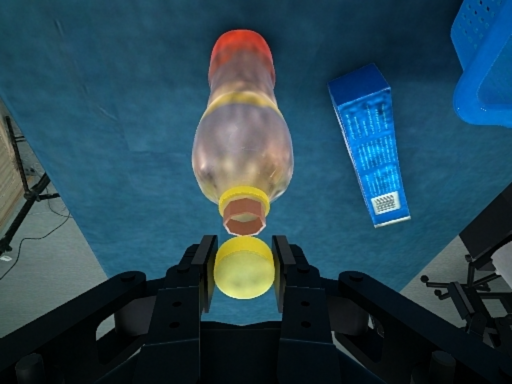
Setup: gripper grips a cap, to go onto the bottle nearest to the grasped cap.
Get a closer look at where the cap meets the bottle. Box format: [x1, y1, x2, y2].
[200, 190, 330, 320]
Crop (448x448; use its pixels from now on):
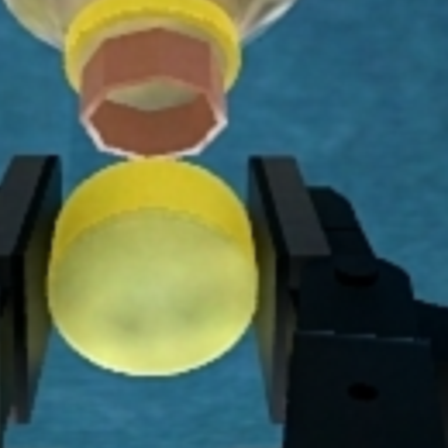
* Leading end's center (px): (152, 237)
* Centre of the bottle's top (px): (153, 120)
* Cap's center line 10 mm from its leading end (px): (153, 281)
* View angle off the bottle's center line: 54 degrees
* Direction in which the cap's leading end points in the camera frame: [-0.04, -0.41, 0.91]
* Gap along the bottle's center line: 21.3 mm
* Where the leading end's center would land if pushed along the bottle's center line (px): (151, 122)
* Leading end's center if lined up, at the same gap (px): (155, 236)
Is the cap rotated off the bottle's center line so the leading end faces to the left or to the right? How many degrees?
0 degrees
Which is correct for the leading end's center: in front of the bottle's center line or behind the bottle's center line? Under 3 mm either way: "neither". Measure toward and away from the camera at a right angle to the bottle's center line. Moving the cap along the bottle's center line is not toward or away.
neither
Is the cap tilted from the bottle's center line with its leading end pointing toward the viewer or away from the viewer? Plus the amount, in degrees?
Away, 24 degrees
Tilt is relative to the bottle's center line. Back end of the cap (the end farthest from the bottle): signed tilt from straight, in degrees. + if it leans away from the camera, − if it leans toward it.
-24°
